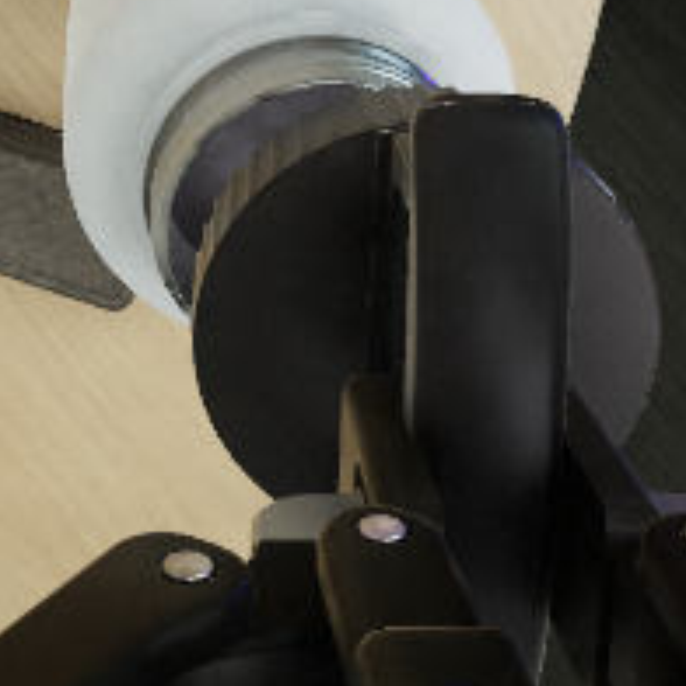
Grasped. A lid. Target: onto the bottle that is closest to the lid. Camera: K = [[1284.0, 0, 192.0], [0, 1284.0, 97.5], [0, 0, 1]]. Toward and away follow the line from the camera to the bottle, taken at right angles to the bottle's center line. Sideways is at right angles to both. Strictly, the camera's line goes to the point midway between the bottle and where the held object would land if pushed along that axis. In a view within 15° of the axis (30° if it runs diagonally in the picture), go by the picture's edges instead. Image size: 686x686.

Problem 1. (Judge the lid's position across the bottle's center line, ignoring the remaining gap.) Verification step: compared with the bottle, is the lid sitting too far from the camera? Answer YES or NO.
YES
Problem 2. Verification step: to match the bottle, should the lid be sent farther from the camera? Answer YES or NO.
NO
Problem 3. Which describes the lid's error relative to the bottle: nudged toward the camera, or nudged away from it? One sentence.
It's nudged away from the camera.
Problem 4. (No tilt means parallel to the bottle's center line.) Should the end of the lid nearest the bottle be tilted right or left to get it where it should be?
left
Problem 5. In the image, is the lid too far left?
No
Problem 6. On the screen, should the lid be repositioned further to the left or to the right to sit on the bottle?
It should be repositioned further to the left.
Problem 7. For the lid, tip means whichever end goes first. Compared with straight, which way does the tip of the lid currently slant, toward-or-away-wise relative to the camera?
Away from the camera
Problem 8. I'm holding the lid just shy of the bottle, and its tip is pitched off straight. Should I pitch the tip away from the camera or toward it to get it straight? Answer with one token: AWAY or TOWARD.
TOWARD
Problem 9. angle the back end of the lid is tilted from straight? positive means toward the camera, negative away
+8.5°
